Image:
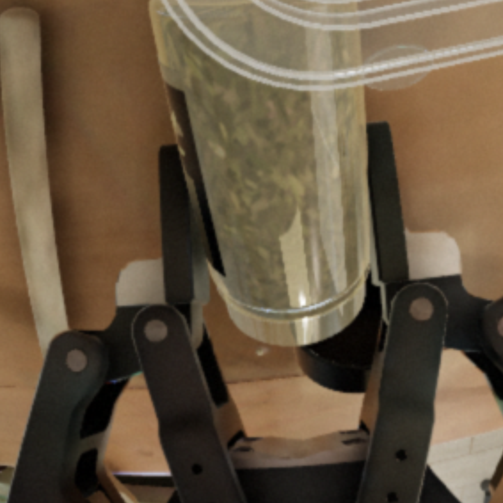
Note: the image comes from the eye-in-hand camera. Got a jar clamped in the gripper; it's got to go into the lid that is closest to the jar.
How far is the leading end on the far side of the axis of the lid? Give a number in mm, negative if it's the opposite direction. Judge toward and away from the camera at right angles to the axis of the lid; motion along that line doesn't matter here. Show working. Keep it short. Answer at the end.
Leading end at (295, 293), lid at (364, 312)
Gap along the axis ≈ 16.1 mm
Pushed straight in, it lands at (300, 333)
Its miss has a component of 14.3 px nearer to the camera
Scale that way ≈ 2.34 px/mm
Offset = 14.3 / 2.34 = 6.1 mm
Answer: -6.1
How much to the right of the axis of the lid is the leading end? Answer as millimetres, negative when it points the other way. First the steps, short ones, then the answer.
Leading end at (295, 293), lid at (364, 312)
Gap along the axis ≈ 16.1 mm
Pushed straight in, it lands at (300, 333)
Its miss has a component of 64.7 px to the left
Scale that way ≈ 3.41 px/mm
Offset = 64.7 / 3.41 = 19.0 mm
Answer: -19.0
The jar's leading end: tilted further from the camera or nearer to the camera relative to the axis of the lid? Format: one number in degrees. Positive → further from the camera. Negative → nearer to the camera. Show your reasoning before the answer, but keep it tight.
Leading end at (295, 293)
50 mm back along its center line: (272, 135)
If it were straight, that would be at (273, 129)
The difference has a component of 5.8 px nearer to the camera
At about 1.86 px/mm, that's 5.8 / 1.86 = 3.1 mm
Its tail end leans asin(3.1 / 50) = 4° that way, so its leading end points further from the camera
Answer: 4
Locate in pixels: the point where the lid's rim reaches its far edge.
(357, 269)
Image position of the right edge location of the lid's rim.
(433, 303)
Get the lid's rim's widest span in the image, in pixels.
141 px
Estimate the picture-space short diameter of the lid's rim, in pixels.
96 px
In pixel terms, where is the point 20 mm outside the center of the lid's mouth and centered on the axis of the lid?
(361, 262)
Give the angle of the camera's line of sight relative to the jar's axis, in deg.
45°
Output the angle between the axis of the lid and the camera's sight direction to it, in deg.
46°
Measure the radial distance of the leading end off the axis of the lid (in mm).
19.9 mm
